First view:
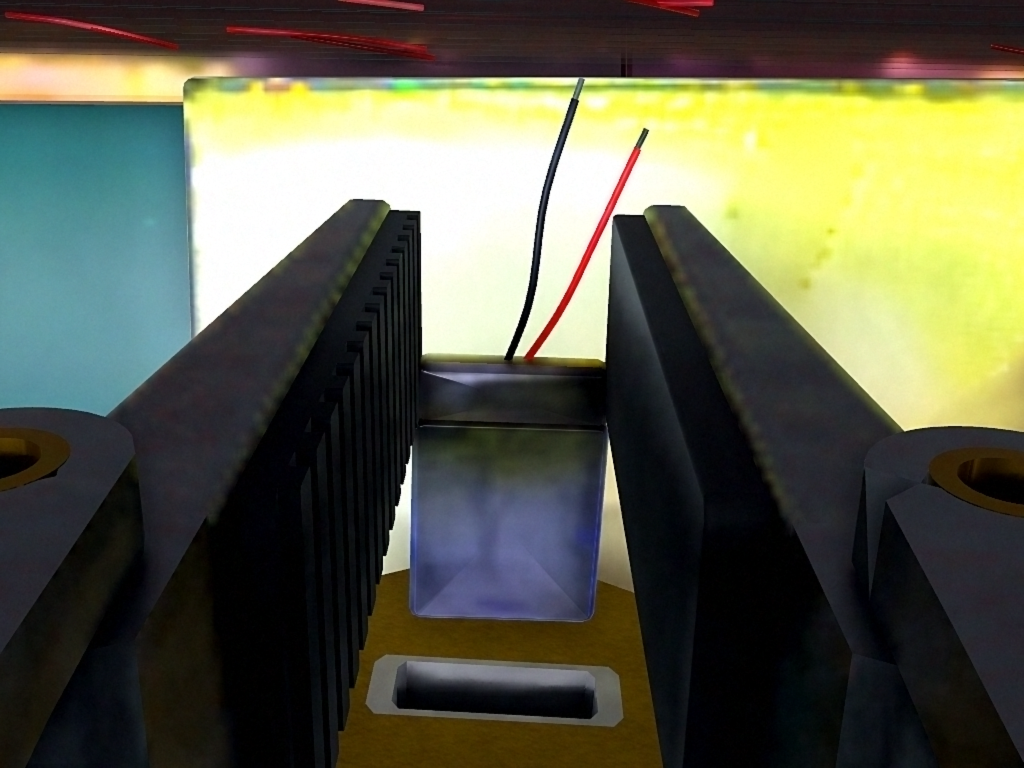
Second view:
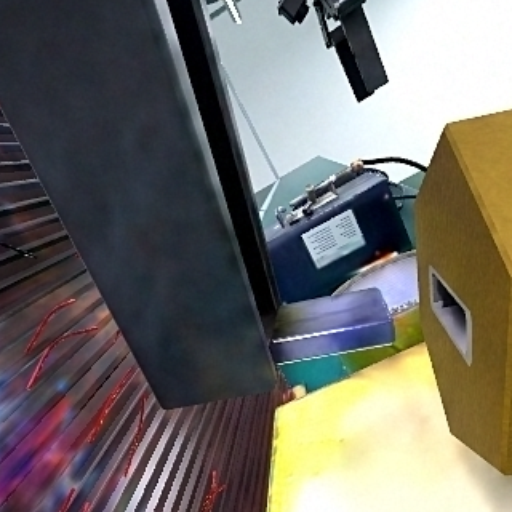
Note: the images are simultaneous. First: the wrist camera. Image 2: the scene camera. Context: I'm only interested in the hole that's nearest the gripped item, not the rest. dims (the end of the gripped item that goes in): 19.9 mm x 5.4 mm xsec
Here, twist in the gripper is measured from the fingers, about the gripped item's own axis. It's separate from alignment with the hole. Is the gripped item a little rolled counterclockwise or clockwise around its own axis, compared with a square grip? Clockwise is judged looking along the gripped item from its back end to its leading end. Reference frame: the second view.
Counterclockwise
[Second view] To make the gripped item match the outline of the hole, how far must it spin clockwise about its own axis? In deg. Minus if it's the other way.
2
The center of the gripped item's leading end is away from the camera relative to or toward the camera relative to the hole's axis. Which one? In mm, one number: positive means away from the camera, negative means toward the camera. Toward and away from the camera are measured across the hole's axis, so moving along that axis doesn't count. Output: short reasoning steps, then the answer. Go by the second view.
The second view: leading end at x=387, y=312, hole at x=447, y=309
The first view: leading end at x=501, y=609, hole at x=495, y=689
Let g be the gap along the axis, d the offset away from the second view's camera, and s the offset downward in the second view
s ≈ -1.4 mm
In the second view it looks 11.3 mm out along the axis: 0.97 g + 0.24 d = 11.3
In the first view it looks 0.1 mm across the axis (right is positive): 0.91 d - 0.42 s = 0.1
Solving: g = 11.8 mm, d = -0.5 mm
Answer: -0.5
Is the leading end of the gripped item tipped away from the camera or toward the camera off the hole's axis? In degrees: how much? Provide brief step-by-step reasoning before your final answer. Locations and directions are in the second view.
If it were straight, the gripped item would be seen about 84° from end-on
It's seen about 85° from end-on
Its back end leans 85 - 84 = 1° away from the camera, so its leading end points toward the camera
Answer: 1° toward
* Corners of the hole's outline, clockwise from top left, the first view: x=399, y=660, x=594, y=671, x=598, y=719, x=390, y=708
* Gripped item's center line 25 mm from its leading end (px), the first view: x=512, y=397
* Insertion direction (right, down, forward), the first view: [-0.05, 0.92, 0.38]
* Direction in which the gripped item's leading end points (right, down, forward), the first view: [-0.05, 0.93, 0.35]
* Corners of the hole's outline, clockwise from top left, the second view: x=431, y=271, x=466, y=312, x=466, y=357, x=433, y=307
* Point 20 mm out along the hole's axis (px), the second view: x=347, y=325
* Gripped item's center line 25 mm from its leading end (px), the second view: x=267, y=334
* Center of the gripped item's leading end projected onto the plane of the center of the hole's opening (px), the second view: x=447, y=302
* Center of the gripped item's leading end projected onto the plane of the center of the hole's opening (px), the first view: x=496, y=697
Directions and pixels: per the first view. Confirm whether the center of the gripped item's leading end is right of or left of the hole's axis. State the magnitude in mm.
0.1 mm right
